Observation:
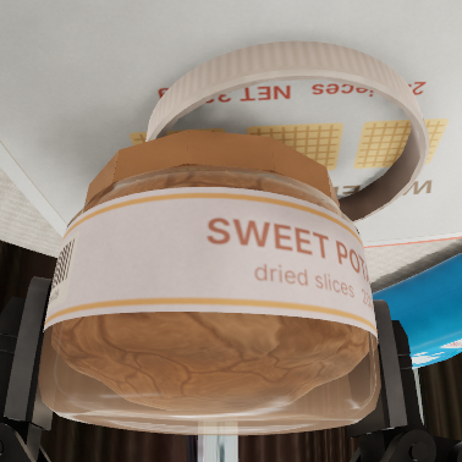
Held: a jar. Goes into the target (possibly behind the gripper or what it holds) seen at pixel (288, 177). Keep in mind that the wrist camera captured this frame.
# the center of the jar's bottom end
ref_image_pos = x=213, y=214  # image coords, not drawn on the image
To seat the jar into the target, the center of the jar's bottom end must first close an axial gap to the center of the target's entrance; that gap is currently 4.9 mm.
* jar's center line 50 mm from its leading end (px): x=210, y=380
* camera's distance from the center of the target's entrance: 12.5 cm
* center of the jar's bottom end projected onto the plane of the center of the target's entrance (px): x=213, y=200
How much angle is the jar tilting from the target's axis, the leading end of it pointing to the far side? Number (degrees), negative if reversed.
2
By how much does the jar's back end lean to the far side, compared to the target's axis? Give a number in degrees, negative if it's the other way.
-2
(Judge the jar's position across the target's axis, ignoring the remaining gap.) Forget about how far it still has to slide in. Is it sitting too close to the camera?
No
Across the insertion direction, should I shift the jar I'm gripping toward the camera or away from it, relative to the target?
I should shift it toward the camera.
